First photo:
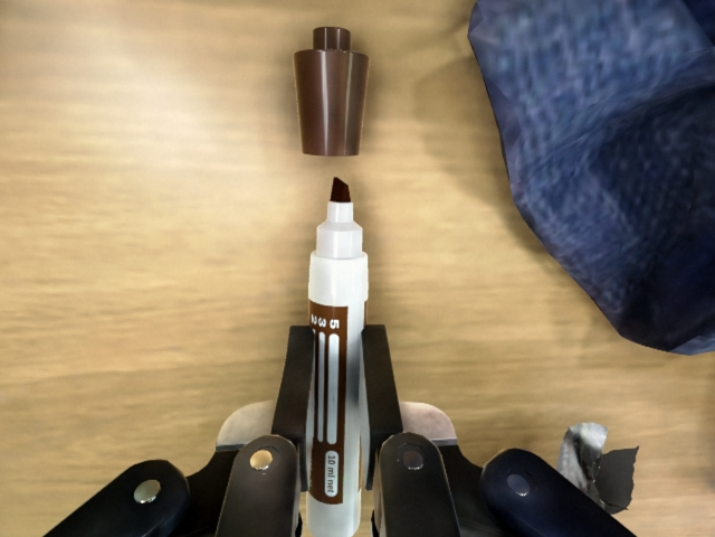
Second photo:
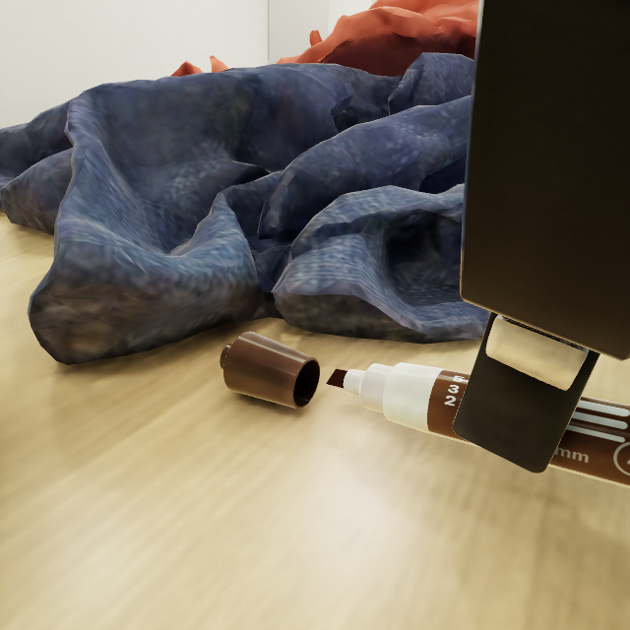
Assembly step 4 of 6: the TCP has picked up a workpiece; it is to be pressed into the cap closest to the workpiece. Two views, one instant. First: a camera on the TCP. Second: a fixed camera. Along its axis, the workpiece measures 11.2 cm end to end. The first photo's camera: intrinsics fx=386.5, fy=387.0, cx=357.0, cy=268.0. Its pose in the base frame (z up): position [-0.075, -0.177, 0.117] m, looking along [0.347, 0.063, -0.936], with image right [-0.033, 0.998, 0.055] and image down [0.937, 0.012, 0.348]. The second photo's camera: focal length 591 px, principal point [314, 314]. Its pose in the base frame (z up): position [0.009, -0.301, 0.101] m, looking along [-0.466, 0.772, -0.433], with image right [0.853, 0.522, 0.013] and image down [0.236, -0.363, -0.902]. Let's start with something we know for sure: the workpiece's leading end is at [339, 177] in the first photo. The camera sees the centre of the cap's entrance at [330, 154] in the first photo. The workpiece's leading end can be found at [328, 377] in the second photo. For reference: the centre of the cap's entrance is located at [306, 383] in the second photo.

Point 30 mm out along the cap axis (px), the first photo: [329, 260]
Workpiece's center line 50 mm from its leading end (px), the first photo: [335, 349]
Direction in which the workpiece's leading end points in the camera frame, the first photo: [0.03, -0.97, -0.25]
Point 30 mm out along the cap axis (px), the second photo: [403, 416]
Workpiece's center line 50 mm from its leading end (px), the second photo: [506, 419]
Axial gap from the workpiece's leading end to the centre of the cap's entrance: 6 mm
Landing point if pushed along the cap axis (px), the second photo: [311, 371]
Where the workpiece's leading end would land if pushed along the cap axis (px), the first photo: [340, 155]

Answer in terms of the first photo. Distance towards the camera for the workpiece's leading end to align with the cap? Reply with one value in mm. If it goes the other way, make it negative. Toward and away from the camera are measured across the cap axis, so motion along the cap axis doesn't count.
-3

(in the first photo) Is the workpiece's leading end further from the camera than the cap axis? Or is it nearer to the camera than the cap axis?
Nearer

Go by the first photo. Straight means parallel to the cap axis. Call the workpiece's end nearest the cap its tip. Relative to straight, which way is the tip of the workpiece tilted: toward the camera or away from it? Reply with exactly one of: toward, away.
away

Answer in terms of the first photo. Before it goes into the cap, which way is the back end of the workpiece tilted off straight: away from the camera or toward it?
The back end is tilted 6° toward the camera.
